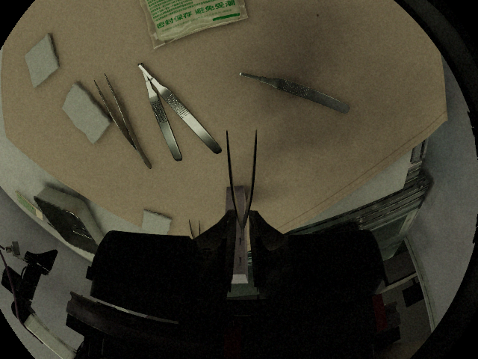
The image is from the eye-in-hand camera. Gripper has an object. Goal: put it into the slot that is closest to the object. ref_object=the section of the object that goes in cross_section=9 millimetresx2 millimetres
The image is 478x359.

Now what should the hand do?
Swing the object's back end 4° left and 11° to the far side, pivoting on its leading end. Move the object 3.2 mm left and 2.3 mm to the far side. Then slide it straight in.
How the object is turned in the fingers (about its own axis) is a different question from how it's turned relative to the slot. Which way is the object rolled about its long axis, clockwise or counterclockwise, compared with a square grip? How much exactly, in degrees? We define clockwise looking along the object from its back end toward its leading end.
Hard to tell from this view: probably between 3° clockwise and 30° counterclockwise. I'd look again from closer, or from another side.
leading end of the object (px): [242, 238]
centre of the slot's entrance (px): [240, 241]
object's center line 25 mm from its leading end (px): [242, 229]
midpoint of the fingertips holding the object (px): [242, 208]
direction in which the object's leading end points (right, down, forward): [0.02, 0.59, 0.81]
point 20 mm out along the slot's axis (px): [237, 232]
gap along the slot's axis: 10.0 mm
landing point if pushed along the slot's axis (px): [243, 242]
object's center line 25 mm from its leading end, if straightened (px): [239, 225]
